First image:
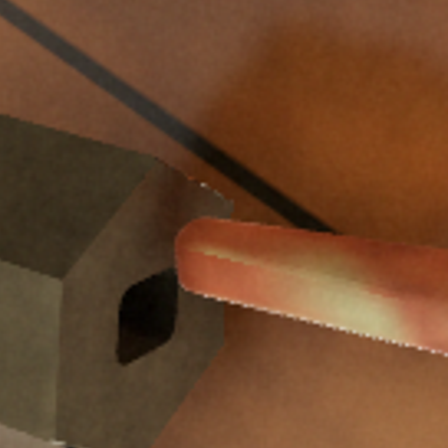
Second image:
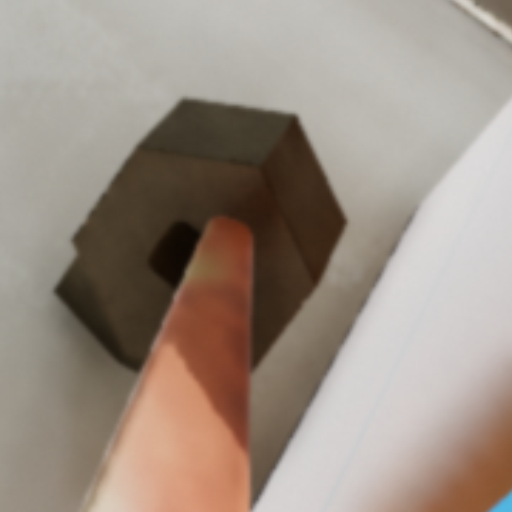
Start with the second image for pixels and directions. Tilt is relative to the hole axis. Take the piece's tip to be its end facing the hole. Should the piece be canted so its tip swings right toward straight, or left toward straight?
Right
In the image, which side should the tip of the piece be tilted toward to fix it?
Right
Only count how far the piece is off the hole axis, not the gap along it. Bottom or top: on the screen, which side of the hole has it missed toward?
top
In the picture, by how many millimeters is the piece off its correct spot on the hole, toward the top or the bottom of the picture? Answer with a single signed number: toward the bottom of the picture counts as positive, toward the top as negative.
-5 mm
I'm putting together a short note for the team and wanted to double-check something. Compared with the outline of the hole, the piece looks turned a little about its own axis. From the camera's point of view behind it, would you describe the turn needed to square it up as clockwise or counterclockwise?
Clockwise
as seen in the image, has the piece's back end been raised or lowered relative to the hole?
it's been lowered.
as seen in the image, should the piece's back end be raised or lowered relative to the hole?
it should be raised.
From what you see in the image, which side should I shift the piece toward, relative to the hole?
The left
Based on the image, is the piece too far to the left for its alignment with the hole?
No
